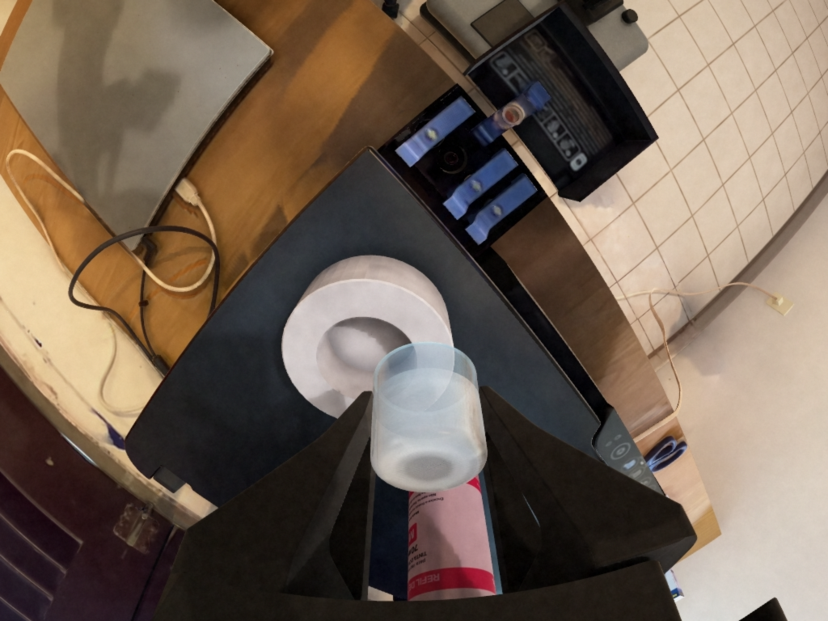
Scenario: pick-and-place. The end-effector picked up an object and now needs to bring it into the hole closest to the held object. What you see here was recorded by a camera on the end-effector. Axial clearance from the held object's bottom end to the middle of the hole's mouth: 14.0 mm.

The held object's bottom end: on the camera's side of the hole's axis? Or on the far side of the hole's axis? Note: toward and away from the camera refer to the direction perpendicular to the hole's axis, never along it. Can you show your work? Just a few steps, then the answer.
Leading end at (425, 381), hole at (366, 362)
Gap along the axis ≈ 14.0 mm
Pushed straight in, it lands at (424, 358)
Its miss has a component of 8.2 px towards the camera
Scale that way ≈ 2.21 px/mm
Offset = 8.2 / 2.21 = 3.7 mm
So: camera's side

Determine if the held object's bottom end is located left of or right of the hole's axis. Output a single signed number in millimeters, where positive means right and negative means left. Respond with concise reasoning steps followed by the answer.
Leading end at (425, 381), hole at (366, 362)
Gap along the axis ≈ 14.0 mm
Pushed straight in, it lands at (424, 358)
Its miss has a component of 57.7 px right
Scale that way ≈ 2.67 px/mm
Offset = 57.7 / 2.67 = 21.6 mm
So: 21.6

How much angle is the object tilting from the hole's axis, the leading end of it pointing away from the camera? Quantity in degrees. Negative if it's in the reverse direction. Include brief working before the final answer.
If it were straight, the object would be seen about 37° from end-on
It's seen about 45° from end-on
Its tail end leans 45 - 37 = 8° away from the camera, so its leading end points towards the camera
So: -8

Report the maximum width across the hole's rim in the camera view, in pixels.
102 px

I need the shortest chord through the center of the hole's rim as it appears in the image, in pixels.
83 px

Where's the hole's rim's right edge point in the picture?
(417, 366)

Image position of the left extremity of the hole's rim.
(316, 357)

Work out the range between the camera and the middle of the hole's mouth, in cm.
14.2 cm

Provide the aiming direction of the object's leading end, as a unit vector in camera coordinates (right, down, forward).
[-0.01, -0.56, 0.83]

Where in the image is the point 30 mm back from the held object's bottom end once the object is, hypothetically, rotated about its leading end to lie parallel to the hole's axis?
(427, 445)

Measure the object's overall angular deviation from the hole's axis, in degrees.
8 degrees
